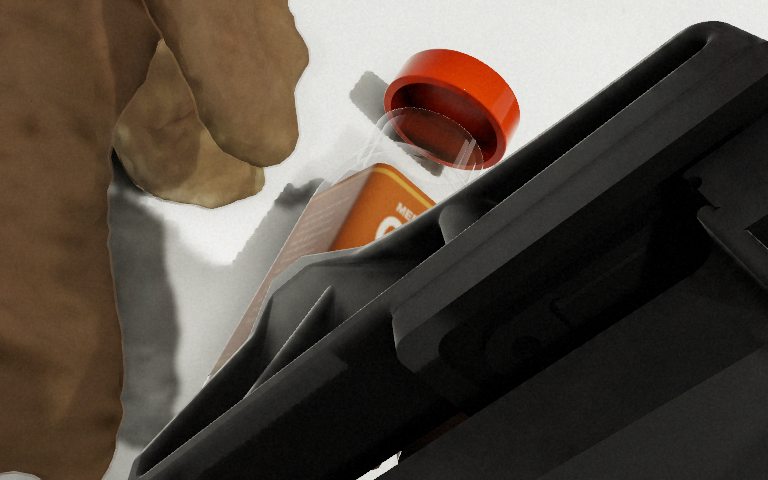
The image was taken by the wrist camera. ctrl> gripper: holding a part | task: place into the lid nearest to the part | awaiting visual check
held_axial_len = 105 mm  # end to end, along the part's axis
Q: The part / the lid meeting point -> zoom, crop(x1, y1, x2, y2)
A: crop(330, 50, 540, 260)
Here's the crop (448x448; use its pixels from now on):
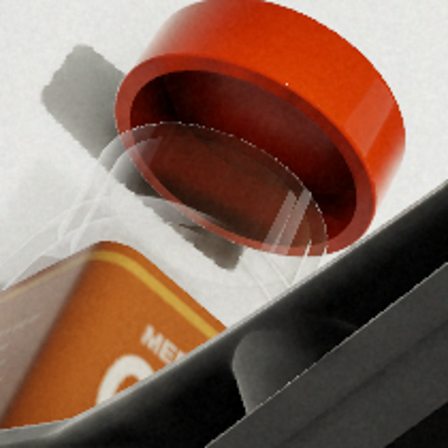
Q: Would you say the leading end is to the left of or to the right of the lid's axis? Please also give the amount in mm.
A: 0 mm
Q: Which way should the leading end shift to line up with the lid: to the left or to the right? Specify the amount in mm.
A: 0 mm
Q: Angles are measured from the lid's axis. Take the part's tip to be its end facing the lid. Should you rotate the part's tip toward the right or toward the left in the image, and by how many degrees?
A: Toward the right, 4°
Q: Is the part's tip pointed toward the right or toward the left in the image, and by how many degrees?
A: Toward the left, 4°
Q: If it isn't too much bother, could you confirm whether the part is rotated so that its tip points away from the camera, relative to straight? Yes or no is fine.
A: Yes
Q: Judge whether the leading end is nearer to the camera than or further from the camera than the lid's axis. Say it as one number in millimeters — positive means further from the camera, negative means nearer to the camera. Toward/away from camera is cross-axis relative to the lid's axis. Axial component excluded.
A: 4
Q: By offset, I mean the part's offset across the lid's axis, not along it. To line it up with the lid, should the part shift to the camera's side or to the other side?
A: the camera's side
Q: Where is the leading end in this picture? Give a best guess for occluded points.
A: [208, 213]
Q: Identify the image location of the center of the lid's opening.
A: [240, 162]
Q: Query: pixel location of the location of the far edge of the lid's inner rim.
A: [207, 219]
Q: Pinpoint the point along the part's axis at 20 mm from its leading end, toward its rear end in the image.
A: [162, 310]
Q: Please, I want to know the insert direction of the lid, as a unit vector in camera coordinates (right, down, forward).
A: [0.47, -0.79, 0.39]
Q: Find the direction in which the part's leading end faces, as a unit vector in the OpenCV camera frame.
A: [0.38, -0.79, 0.49]
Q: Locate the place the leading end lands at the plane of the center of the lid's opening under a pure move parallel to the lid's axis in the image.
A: [232, 174]
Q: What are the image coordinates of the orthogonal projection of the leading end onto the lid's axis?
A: [217, 202]
